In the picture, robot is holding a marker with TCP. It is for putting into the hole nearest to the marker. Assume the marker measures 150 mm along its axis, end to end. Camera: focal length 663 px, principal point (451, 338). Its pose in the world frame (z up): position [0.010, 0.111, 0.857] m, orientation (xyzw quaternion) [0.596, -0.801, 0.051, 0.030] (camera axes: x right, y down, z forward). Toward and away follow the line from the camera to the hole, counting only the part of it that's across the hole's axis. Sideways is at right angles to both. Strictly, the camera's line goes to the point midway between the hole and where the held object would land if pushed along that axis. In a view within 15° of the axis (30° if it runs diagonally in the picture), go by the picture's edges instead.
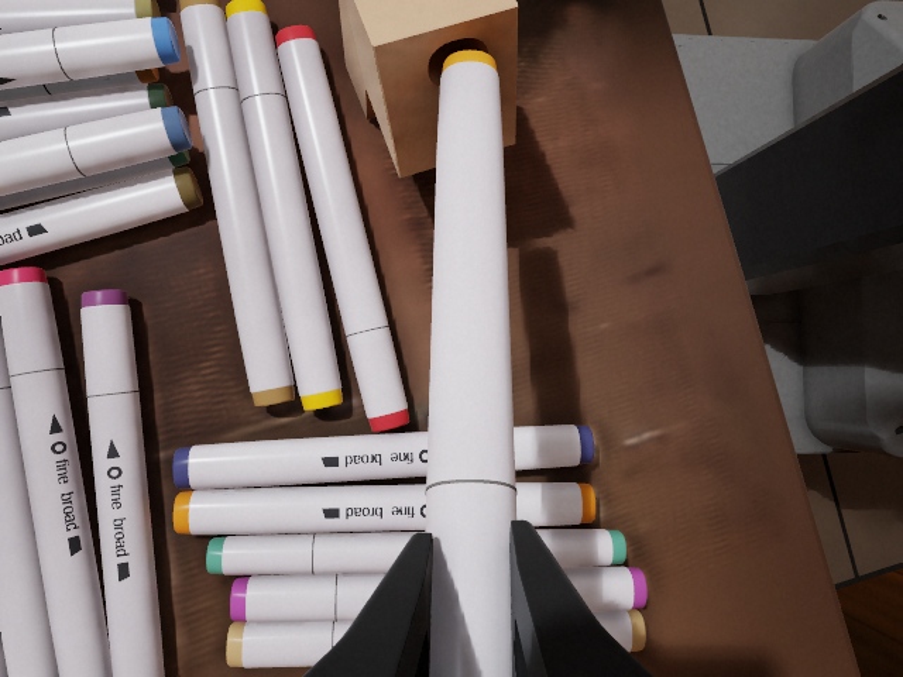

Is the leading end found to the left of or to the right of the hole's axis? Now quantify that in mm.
right, 2.1 mm
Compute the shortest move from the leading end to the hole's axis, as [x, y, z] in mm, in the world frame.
[0.0, 2.2, 0.1]
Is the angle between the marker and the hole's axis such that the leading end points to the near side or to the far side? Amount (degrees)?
far side, 8°
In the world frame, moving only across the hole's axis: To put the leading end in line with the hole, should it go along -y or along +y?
+y
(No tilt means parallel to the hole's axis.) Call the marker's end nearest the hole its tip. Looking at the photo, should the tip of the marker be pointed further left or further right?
It should be pointed further left.
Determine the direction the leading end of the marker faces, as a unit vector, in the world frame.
[0.83, -0.32, -0.45]
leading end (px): (469, 68)
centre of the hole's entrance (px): (458, 63)
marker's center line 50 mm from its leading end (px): (469, 215)
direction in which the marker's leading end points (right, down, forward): [0.01, -0.87, 0.49]
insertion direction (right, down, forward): [-0.31, -0.83, 0.46]
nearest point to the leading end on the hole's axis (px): (461, 70)
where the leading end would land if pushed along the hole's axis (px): (466, 61)
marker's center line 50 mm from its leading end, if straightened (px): (539, 208)
